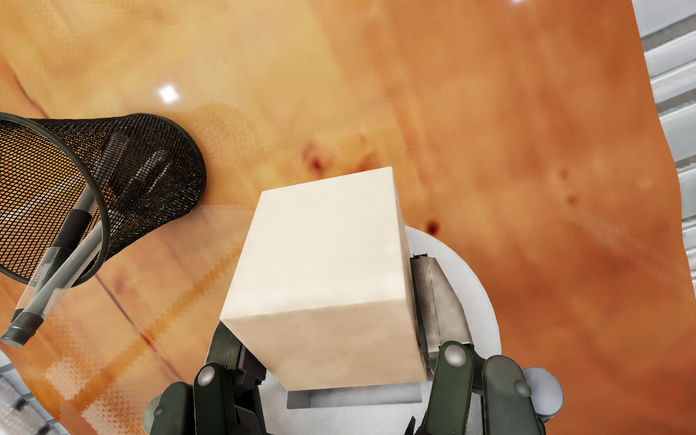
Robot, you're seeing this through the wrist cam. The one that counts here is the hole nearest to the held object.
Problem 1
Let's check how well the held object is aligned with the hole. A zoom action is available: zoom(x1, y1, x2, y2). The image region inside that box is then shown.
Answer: zoom(180, 125, 490, 435)
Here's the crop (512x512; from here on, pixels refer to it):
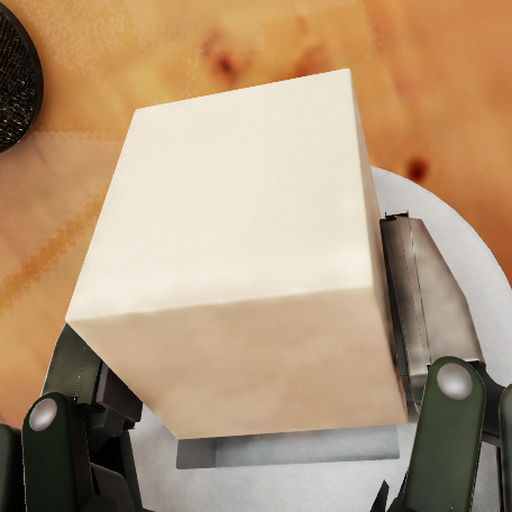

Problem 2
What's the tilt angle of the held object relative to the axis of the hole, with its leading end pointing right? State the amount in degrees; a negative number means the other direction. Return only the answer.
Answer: 1

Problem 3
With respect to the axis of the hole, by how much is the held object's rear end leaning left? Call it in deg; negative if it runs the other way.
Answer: 1

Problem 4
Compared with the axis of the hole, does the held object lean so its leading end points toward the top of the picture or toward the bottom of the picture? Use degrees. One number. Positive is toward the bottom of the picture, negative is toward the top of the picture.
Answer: 9

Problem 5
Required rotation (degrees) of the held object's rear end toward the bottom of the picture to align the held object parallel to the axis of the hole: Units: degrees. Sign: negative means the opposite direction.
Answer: 9

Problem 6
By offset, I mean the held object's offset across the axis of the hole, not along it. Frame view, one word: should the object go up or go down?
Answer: down

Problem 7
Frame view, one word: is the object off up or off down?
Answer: up

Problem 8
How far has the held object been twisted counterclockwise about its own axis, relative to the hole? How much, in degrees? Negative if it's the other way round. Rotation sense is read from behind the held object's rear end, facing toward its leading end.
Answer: 0

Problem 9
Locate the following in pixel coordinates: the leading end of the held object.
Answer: [290, 316]

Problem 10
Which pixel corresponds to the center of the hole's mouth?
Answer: [282, 340]

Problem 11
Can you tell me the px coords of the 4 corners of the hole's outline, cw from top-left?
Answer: [196, 253], [373, 231], [400, 459], [175, 470]

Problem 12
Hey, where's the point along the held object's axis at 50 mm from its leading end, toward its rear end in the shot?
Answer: [238, 201]

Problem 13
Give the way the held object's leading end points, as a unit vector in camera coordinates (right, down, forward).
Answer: [0.25, 0.71, 0.66]

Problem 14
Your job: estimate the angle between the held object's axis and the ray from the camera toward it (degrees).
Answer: 34°

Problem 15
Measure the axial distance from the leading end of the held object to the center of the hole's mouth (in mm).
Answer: 10 mm

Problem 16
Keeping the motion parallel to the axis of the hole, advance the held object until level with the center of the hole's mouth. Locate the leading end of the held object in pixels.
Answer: [297, 329]

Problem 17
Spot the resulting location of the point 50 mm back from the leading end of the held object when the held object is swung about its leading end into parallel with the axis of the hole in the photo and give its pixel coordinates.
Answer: [238, 229]

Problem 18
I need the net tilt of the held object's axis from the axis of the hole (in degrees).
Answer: 9°
